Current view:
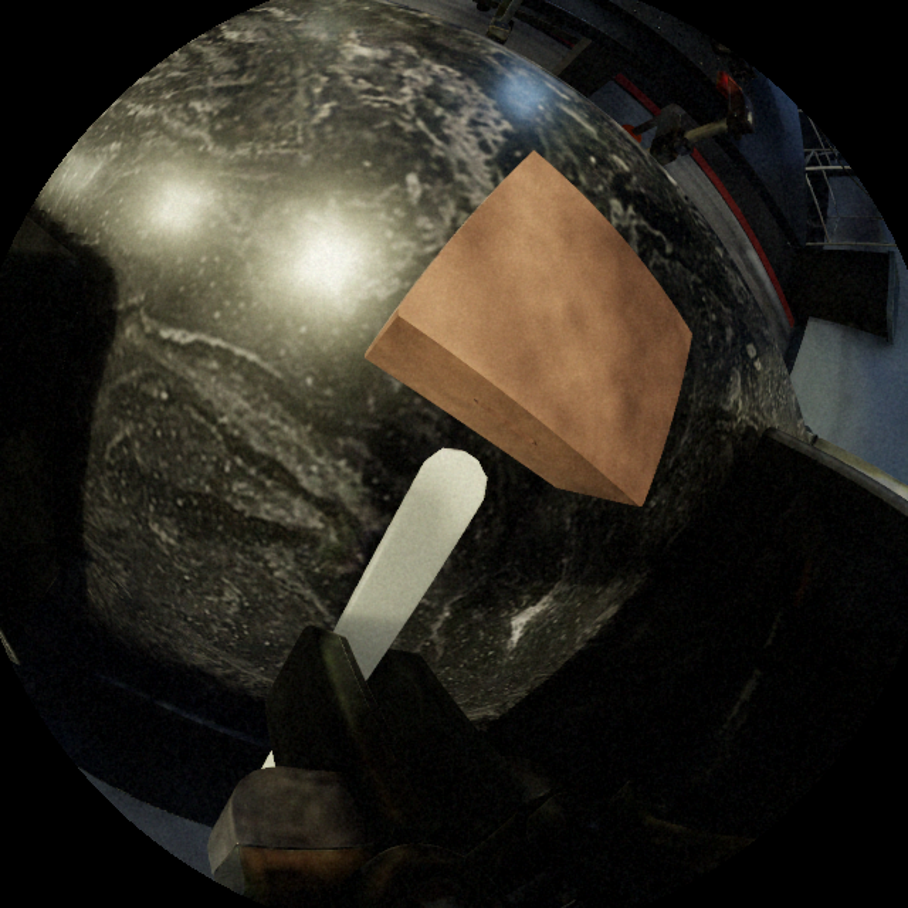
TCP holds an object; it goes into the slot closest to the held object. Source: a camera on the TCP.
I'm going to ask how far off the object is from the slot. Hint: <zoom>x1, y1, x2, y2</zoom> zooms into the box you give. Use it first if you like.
<zoom>270, 320, 590, 640</zoom>
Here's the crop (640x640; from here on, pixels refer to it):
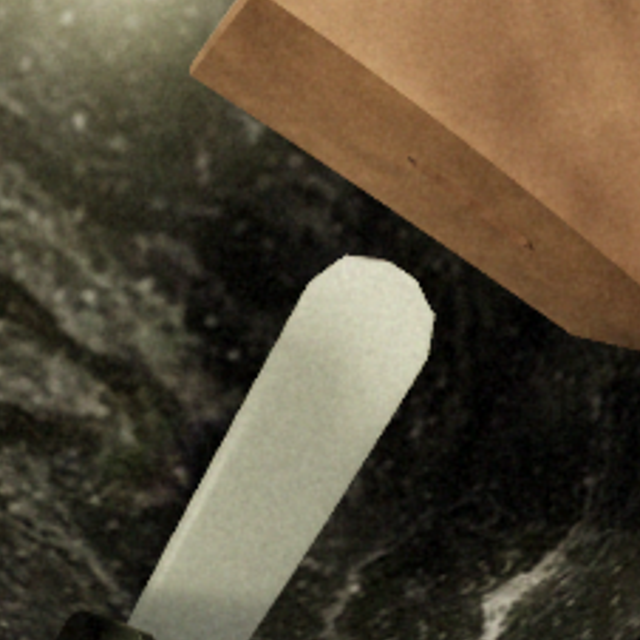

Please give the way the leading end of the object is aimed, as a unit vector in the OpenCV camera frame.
[0.48, -0.87, 0.14]

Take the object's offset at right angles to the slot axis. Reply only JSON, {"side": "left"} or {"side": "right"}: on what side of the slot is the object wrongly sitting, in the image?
{"side": "left"}

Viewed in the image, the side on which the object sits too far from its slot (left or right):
Left

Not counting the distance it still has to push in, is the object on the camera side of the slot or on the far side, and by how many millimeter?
On the far side, 5.9 mm.

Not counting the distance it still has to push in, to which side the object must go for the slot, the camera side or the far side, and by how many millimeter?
To the camera side, 5.9 mm.

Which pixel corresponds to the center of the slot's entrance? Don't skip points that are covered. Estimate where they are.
(476, 206)

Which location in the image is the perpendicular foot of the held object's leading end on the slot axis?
(439, 277)

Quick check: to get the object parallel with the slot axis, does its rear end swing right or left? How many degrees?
0°

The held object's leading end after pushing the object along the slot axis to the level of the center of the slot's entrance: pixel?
(433, 205)

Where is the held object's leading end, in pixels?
(399, 269)

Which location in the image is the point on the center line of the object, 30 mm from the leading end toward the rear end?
(232, 572)

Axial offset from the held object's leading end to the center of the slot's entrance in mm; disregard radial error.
6.4 mm
